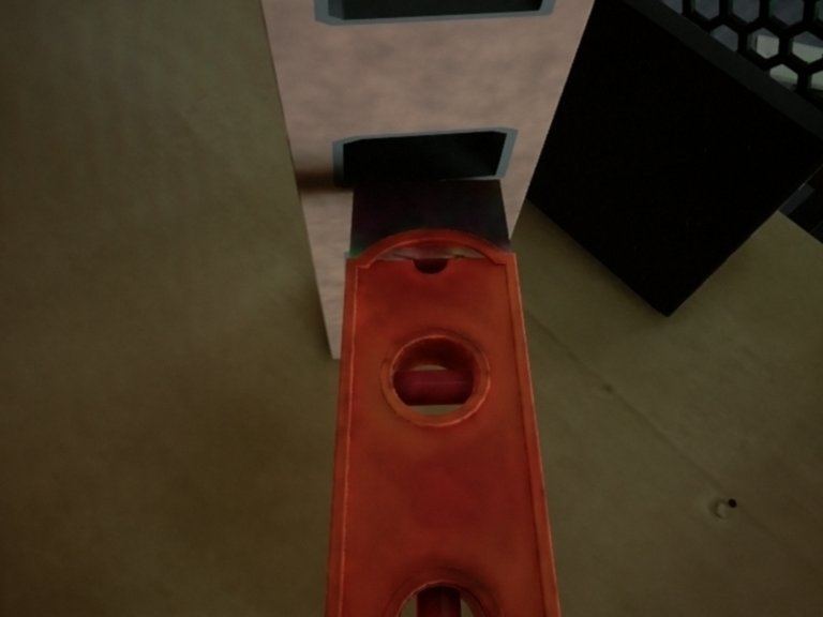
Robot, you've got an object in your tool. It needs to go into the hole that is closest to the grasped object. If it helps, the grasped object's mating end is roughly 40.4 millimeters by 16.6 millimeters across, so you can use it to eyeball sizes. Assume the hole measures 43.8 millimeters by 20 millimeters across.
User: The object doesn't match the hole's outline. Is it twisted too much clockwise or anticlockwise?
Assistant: anticlockwise
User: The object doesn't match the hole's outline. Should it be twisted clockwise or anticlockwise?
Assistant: clockwise
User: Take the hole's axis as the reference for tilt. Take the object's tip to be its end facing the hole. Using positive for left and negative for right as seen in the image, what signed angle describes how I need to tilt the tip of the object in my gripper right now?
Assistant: 4.5°
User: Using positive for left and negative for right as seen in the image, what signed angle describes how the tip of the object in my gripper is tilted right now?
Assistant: -4.5°
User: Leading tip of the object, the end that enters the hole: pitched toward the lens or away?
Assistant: Away
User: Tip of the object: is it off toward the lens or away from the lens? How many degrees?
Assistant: Away from the lens, 9.5°
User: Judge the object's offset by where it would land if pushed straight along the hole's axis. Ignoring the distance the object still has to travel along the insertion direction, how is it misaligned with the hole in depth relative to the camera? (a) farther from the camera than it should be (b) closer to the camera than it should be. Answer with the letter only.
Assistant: a
